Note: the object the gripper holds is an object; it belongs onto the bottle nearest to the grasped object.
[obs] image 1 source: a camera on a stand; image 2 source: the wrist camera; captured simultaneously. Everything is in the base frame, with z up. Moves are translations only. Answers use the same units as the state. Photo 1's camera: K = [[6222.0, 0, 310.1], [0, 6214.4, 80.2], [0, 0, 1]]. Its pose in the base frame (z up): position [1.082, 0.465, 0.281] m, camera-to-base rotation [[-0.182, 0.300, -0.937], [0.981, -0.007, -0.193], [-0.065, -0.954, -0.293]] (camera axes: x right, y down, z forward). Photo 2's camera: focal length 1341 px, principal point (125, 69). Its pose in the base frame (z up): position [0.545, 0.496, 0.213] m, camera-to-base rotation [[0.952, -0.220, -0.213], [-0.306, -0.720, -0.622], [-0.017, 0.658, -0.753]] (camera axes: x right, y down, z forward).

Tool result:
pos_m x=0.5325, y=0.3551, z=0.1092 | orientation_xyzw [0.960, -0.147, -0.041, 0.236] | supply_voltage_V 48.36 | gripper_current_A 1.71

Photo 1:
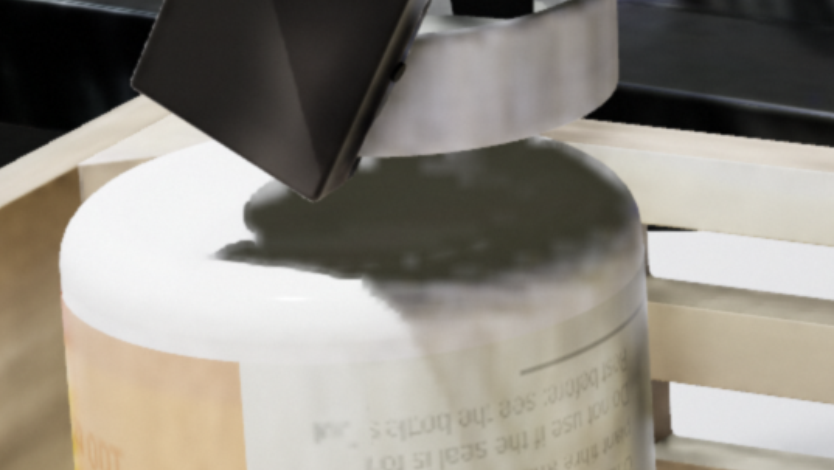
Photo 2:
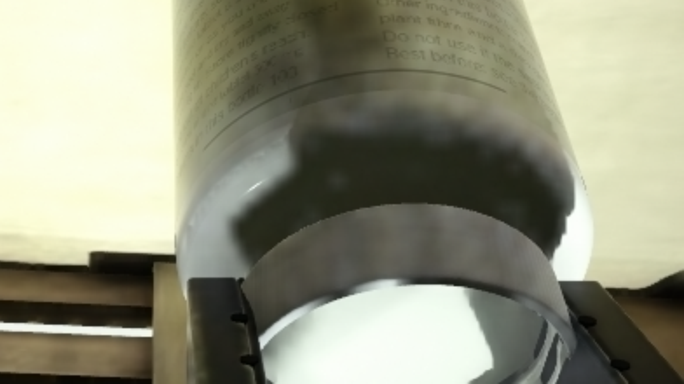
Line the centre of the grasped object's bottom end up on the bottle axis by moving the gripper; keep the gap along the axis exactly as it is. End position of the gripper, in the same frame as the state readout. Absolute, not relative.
x=0.5317, y=0.3485, z=0.1092
